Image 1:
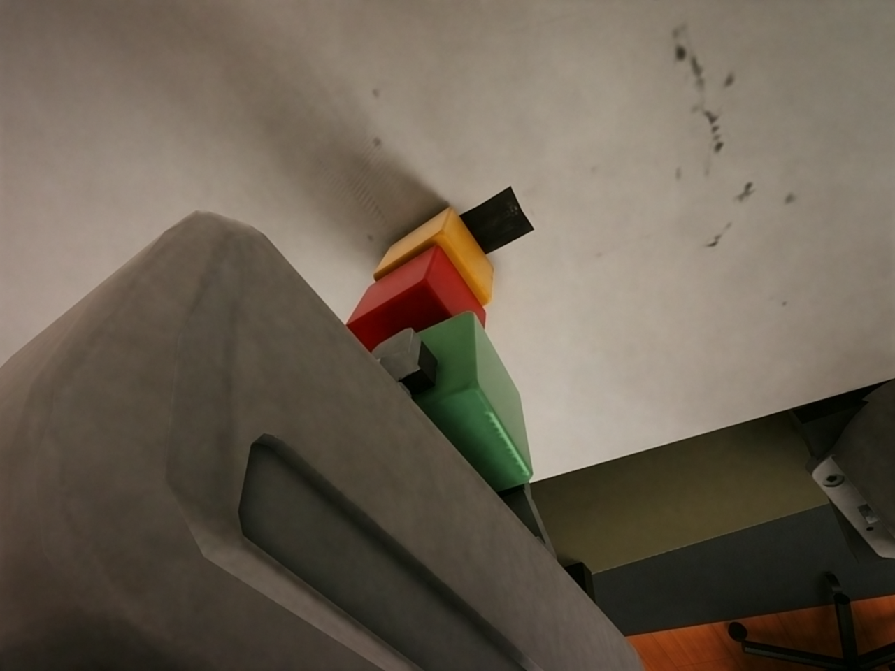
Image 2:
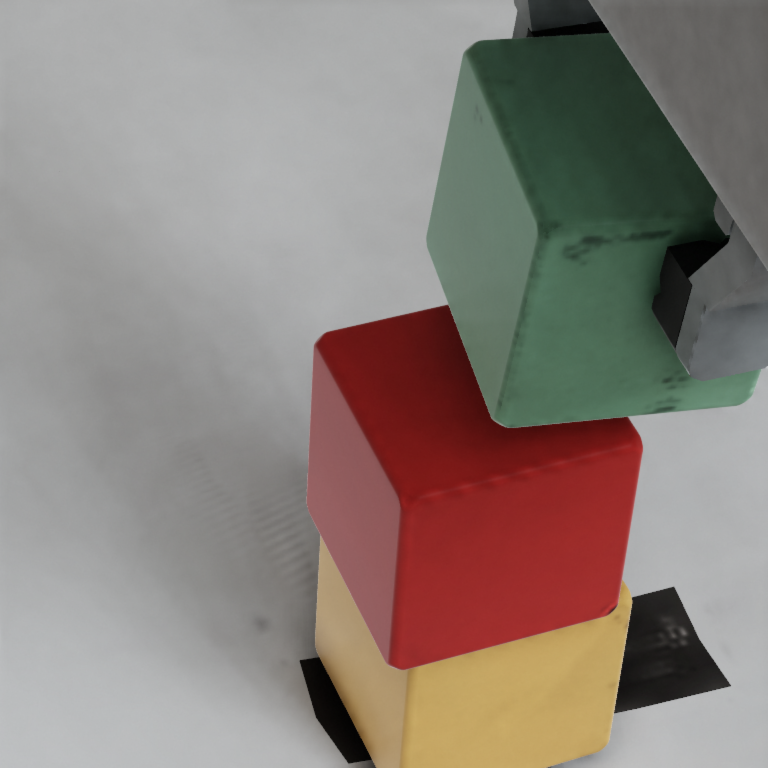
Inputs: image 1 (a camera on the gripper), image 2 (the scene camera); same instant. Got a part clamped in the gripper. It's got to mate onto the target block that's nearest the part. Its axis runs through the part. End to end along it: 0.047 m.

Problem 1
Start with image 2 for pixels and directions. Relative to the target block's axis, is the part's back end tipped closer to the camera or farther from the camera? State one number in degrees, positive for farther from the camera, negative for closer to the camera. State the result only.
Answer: -2
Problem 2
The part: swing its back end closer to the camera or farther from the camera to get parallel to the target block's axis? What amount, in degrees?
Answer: 2° farther
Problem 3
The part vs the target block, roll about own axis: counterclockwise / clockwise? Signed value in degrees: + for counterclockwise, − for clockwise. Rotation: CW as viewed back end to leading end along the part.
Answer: -7
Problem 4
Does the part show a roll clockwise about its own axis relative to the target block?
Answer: yes
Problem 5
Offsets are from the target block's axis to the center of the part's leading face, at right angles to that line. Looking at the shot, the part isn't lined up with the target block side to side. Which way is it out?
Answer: Right
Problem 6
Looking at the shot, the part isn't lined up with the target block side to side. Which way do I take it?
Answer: Left
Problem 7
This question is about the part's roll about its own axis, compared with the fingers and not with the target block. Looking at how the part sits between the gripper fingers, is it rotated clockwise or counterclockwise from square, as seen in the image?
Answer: Clockwise
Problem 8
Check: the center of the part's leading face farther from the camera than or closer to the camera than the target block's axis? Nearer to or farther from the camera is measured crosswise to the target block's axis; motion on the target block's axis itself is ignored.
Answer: closer
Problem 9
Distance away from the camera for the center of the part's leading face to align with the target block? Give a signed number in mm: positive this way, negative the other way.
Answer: 2
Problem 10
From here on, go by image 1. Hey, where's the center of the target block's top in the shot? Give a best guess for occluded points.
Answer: (412, 344)
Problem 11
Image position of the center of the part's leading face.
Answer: (446, 374)
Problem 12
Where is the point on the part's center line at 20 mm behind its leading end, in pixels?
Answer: (444, 405)
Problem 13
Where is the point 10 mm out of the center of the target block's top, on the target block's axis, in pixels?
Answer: (407, 356)
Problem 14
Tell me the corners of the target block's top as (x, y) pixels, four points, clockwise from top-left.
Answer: (340, 329), (424, 279), (483, 360), (401, 400)
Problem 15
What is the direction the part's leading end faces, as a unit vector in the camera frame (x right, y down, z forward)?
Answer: [0.02, -0.53, 0.85]
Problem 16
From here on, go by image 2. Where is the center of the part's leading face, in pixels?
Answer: (584, 324)
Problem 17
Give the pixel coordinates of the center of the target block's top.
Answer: (476, 385)
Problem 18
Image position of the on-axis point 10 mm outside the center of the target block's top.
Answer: (481, 345)
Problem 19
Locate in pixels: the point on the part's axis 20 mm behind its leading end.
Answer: (605, 241)
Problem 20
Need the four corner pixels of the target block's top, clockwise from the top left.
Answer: (310, 331), (543, 278), (648, 441), (404, 502)
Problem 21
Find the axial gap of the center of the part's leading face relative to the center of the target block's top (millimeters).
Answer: 20
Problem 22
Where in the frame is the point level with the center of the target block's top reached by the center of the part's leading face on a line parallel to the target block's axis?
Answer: (572, 406)
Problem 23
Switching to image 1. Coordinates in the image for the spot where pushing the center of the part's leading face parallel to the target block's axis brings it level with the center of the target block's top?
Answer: (451, 348)
